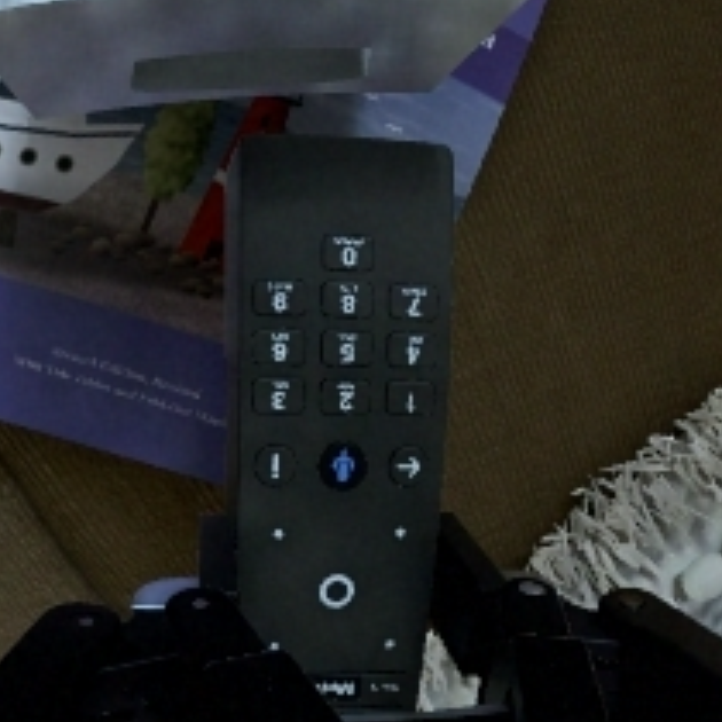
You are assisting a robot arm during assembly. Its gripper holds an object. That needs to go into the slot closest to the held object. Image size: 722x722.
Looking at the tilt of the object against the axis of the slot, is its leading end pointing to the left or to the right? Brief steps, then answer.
Leading end at (339, 143)
50 mm back along its center line: (338, 377)
If it were straight, that would be at (359, 377)
The difference has a component of 21.1 px to the left
At about 4.7 px/mm, that's 21.1 / 4.7 = 4.5 mm
Its tail end leans asin(4.5 / 50) = 5° that way, so its leading end points to the right
Answer: right

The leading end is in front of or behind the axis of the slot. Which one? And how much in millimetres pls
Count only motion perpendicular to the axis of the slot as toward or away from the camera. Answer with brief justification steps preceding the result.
Leading end at (339, 143), slot at (250, 70)
Gap along the axis ≈ 14.6 mm
Pushed straight in, it lands at (332, 79)
Its miss has a component of 16.3 px away from the viewer
Scale that way ≈ 1.5 px/mm
Offset = 16.3 / 1.5 = 10.9 mm
Answer: behind, 10.9 mm

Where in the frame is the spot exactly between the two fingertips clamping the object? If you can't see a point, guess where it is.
(325, 548)

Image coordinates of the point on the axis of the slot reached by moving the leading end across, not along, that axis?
(258, 137)
